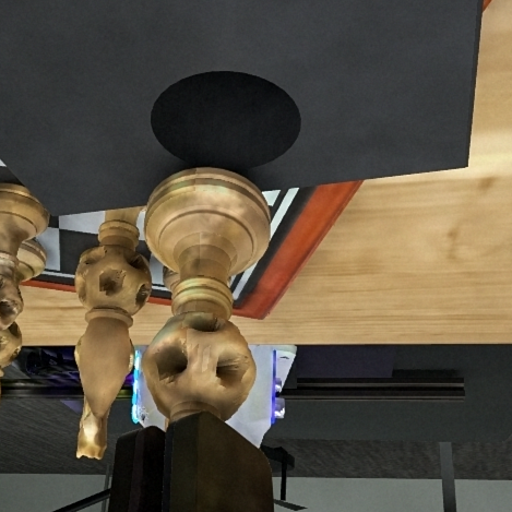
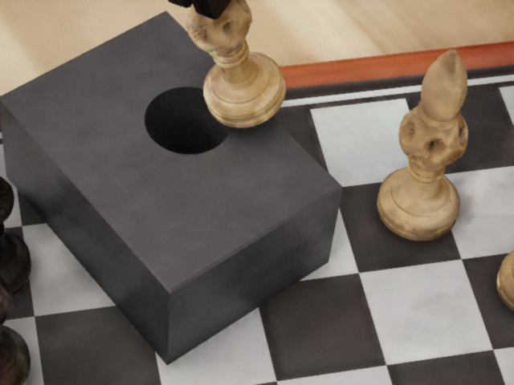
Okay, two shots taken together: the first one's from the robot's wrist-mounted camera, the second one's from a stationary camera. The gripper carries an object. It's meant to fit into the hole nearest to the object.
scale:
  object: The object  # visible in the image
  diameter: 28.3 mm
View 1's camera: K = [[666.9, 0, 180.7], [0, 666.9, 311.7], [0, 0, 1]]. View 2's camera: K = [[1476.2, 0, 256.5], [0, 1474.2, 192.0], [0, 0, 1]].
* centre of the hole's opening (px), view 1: (225, 125)
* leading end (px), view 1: (207, 215)
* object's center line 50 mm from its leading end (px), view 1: (193, 400)
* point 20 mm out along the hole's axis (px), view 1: (219, 208)
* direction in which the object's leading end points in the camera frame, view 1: [0.08, -0.76, 0.64]
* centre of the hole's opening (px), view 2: (188, 119)
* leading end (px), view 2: (246, 95)
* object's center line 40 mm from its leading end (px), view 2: (221, 27)
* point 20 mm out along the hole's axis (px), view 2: (190, 82)
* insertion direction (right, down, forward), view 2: [-0.07, 0.60, 0.80]
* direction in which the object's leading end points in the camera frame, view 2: [0.20, 0.50, 0.84]
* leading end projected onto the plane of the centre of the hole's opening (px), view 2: (245, 111)
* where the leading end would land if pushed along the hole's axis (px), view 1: (210, 182)

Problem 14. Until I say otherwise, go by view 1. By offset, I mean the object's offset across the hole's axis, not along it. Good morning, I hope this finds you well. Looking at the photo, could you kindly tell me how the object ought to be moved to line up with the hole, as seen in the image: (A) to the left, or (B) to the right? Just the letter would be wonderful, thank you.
B

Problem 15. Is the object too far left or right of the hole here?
left

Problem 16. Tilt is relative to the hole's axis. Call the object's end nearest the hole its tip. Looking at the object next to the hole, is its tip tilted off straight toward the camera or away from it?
Its tip is tilted off away from the camera.

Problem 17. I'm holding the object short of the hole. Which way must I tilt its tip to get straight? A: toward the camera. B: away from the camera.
A

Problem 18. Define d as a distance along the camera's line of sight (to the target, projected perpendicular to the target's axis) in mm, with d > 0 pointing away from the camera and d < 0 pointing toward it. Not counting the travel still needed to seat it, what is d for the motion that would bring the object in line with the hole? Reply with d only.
-20

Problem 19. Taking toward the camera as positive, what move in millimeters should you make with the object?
20 mm

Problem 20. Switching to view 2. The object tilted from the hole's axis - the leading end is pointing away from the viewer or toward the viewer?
away

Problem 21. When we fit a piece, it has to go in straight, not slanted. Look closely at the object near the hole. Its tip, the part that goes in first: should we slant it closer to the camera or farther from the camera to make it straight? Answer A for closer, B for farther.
A
